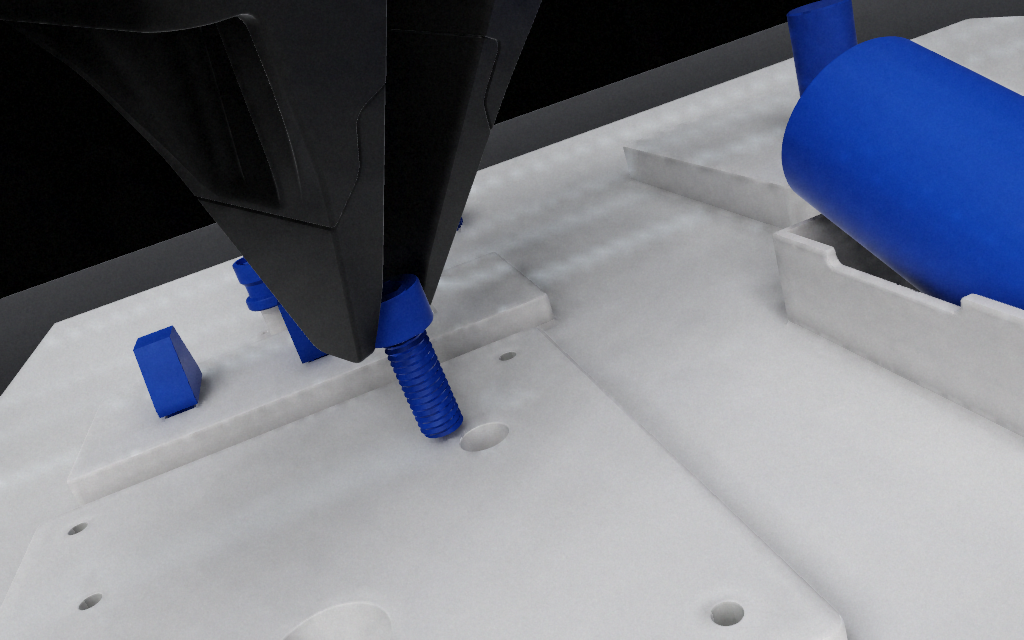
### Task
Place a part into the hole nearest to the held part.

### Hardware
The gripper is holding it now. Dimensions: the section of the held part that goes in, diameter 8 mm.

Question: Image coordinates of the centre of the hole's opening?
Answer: [484, 436]
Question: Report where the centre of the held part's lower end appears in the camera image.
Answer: [442, 425]
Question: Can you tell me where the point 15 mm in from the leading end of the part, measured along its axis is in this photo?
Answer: [411, 355]
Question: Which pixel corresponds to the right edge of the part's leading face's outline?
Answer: [463, 416]
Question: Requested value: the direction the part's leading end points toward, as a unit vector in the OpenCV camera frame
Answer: [0.33, 0.87, 0.38]
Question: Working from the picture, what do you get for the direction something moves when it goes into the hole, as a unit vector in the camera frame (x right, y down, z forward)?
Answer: [0.28, 0.89, 0.36]
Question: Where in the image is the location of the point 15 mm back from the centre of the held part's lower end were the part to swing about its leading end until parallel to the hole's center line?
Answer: [415, 353]
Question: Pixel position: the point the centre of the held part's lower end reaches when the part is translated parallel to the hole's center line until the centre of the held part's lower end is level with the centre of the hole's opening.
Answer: [445, 433]
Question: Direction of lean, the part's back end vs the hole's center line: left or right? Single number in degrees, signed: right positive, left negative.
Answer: -3
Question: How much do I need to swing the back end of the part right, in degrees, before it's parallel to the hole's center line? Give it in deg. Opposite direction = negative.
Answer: 3
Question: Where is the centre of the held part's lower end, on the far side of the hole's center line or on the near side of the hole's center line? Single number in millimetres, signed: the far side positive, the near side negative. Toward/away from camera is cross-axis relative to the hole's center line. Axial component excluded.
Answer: 6.3
